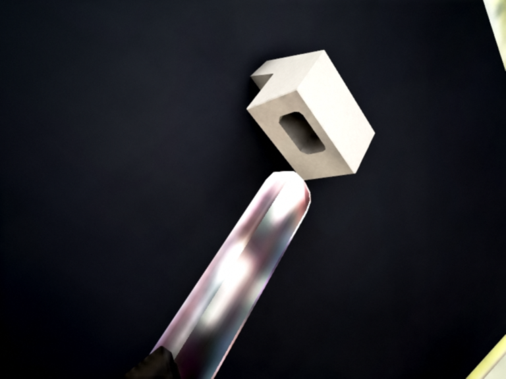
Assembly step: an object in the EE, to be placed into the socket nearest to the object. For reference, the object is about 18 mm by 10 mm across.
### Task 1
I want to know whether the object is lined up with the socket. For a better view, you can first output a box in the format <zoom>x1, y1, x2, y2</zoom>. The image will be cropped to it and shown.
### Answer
<zoom>170, 50, 470, 350</zoom>
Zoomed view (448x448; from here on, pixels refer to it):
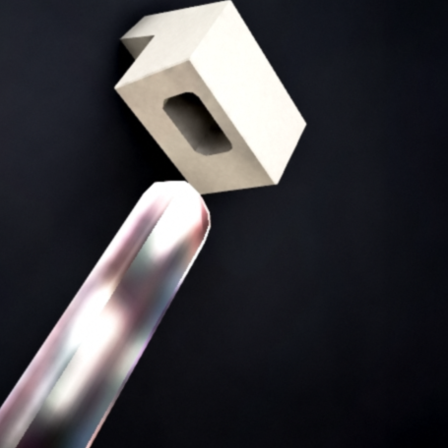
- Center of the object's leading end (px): (188, 194)
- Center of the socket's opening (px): (196, 125)
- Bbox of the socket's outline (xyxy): [162, 92, 232, 155]
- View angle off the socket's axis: 49.8°
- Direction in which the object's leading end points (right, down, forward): [0.50, -0.73, 0.47]
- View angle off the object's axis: 57.1°
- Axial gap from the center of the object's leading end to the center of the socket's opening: 23 mm
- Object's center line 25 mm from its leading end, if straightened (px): (140, 275)
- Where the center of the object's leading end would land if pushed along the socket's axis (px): (224, 132)
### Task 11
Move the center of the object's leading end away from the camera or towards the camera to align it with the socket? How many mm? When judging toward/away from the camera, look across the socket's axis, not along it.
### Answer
3 mm away
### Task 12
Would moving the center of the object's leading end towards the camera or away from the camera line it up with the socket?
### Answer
Away
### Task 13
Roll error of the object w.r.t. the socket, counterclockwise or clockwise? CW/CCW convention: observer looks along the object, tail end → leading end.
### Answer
Clockwise
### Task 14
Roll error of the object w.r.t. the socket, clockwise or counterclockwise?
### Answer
Clockwise
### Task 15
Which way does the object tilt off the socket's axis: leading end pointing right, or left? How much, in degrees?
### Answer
0.9° right
